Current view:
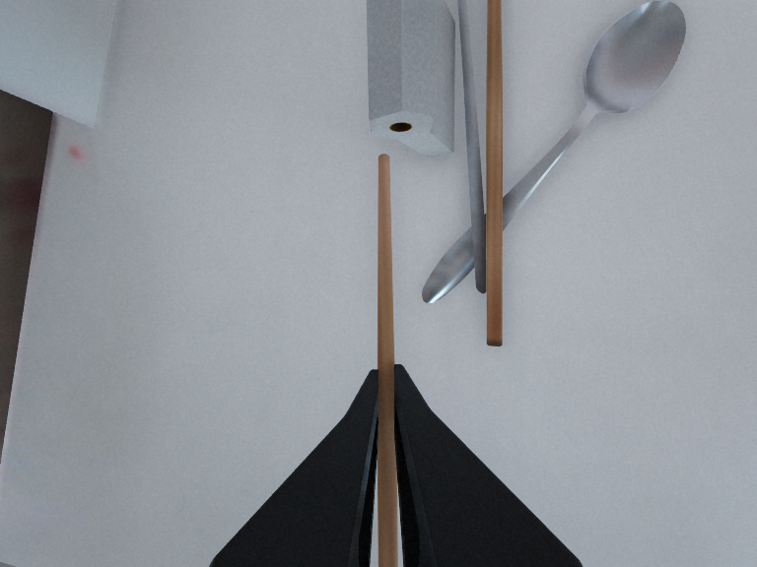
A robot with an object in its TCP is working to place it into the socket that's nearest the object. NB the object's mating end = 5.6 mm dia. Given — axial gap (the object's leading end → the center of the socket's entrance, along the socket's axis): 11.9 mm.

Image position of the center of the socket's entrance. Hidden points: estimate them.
[400, 127]

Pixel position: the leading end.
[383, 155]

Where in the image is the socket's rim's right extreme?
[411, 126]

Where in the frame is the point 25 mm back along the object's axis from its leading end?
[384, 219]

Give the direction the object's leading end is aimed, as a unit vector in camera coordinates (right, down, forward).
[-0.01, -1.00, 0.01]

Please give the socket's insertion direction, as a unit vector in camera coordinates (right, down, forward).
[-0.02, -0.99, -0.11]

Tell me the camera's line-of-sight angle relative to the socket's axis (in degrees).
68

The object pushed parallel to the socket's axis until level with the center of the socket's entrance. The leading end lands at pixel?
[383, 123]

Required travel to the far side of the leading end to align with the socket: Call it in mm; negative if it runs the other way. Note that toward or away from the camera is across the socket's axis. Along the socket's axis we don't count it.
4.4

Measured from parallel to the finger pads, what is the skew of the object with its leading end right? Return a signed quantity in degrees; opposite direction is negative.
-1

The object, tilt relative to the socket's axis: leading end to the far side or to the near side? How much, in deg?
7 degrees to the far side

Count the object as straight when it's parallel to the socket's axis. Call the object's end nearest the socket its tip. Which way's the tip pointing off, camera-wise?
Away from the camera.

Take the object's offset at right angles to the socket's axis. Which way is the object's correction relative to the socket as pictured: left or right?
Right
